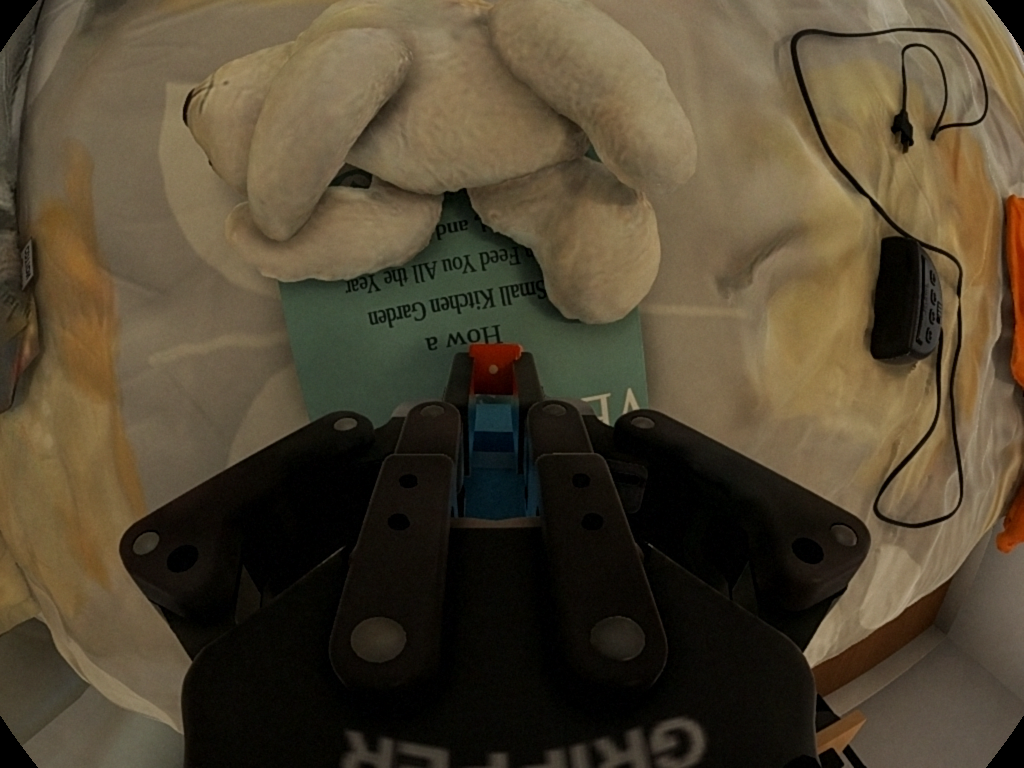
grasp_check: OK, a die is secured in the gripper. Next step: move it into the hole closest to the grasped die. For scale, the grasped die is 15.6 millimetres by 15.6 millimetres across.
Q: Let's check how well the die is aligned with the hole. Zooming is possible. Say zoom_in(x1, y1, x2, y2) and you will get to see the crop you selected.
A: zoom_in(390, 290, 570, 470)
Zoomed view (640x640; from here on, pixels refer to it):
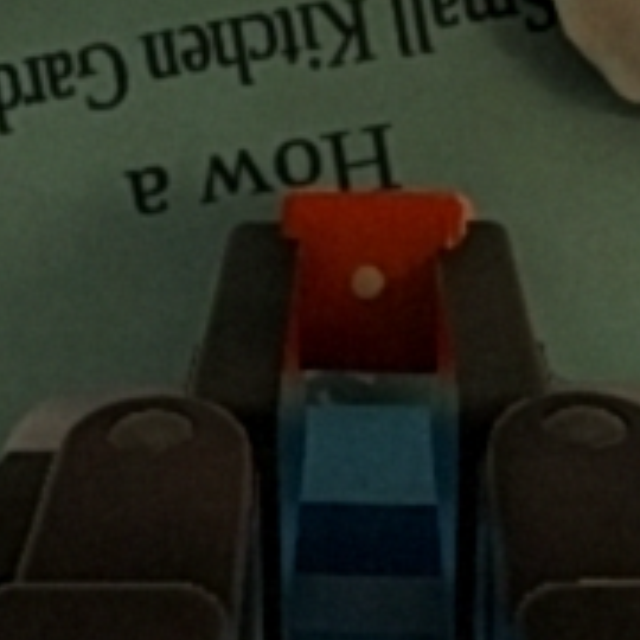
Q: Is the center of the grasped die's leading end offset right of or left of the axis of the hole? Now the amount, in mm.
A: 0.4 mm left
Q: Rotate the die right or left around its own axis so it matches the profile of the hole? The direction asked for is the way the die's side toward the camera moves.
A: right
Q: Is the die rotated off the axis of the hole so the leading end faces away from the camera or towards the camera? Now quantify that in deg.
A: 7° towards
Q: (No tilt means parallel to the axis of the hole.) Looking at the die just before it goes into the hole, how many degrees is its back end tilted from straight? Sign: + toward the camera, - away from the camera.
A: -7°
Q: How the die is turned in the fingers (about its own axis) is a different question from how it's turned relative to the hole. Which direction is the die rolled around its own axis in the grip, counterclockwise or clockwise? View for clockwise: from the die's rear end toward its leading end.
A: clockwise
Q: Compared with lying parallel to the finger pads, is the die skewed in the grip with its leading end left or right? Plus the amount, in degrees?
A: 1° left
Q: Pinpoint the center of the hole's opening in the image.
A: [379, 537]
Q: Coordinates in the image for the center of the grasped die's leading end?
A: [378, 368]
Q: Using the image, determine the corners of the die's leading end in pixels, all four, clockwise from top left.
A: [276, 372], [310, 359], [471, 364], [456, 378]
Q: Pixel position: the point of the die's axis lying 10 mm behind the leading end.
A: [380, 255]
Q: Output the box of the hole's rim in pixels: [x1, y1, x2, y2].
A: [252, 500, 501, 579]
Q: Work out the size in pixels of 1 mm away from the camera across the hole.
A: 3.4
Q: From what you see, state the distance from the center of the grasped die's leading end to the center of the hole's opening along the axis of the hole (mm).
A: 15.7
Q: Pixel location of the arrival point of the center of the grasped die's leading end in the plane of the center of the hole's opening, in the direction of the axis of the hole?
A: [375, 537]
